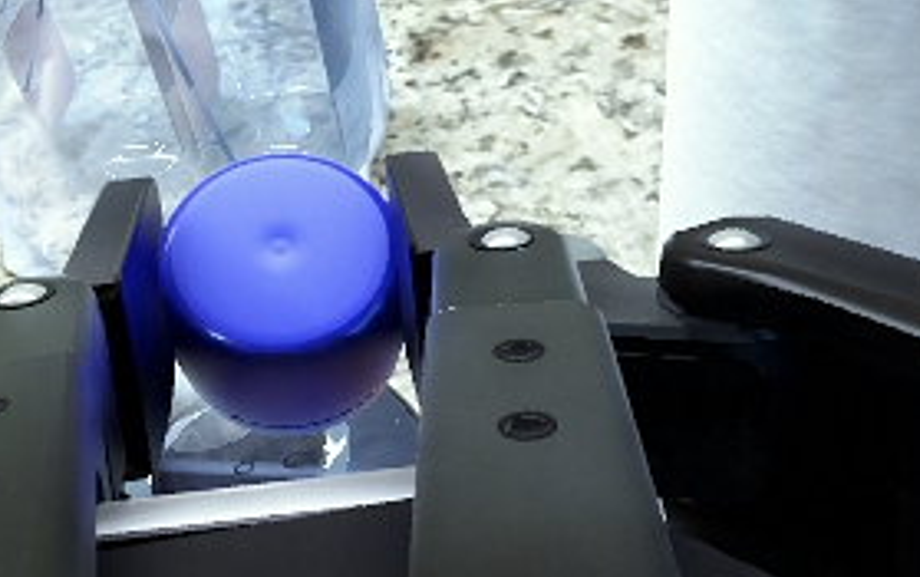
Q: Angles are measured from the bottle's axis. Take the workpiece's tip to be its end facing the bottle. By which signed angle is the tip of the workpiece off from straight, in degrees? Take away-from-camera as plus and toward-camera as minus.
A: +12°

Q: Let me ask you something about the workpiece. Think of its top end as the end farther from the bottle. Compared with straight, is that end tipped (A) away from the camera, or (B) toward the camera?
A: B

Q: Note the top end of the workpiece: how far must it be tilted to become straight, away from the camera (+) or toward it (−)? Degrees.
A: 12°

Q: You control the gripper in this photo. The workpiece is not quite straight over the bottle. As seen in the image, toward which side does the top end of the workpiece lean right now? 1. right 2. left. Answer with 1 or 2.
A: 1

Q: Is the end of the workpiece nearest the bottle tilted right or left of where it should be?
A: left

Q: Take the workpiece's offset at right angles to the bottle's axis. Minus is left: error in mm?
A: 12.5 mm

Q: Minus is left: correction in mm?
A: -12.5 mm

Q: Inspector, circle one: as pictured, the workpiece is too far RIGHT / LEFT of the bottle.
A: Right
